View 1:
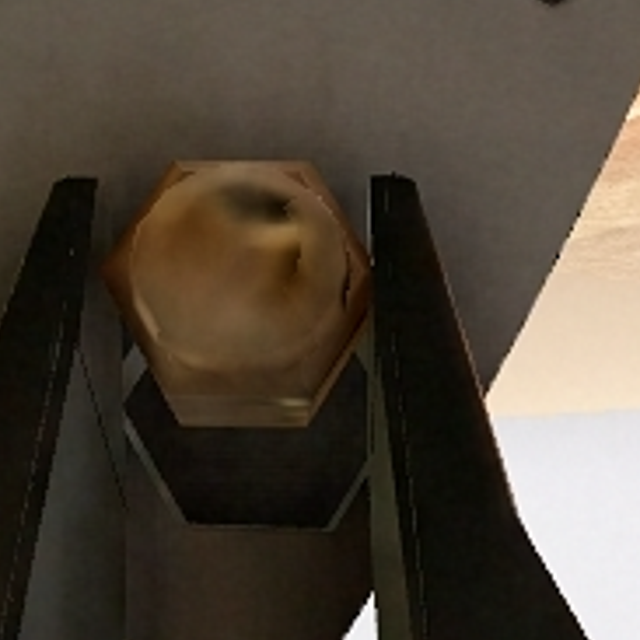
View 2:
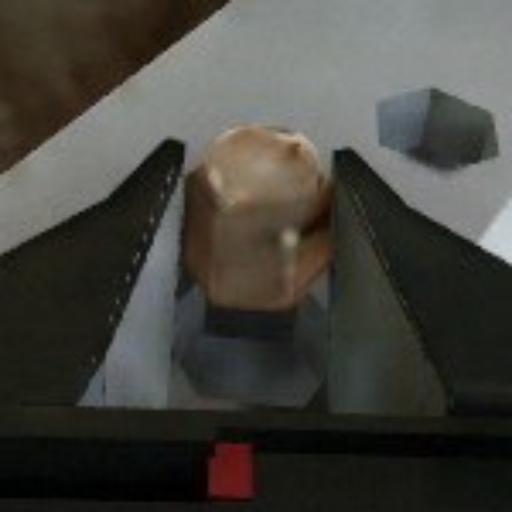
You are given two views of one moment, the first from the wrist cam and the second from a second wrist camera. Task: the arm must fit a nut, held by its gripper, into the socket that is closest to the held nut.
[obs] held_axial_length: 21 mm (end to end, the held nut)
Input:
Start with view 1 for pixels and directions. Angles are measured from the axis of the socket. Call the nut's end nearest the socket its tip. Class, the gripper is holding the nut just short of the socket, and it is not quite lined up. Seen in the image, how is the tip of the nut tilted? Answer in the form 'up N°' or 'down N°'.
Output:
down 4°
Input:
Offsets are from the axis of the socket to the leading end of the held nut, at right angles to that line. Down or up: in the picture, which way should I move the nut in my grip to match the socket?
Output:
down
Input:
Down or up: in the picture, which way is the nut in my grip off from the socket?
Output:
up
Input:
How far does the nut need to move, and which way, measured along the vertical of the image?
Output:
5.2 mm toward the bottom
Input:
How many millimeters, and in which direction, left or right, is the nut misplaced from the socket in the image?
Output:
0.7 mm, left
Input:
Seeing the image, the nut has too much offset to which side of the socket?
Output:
The left
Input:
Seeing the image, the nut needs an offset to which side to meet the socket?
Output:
The right
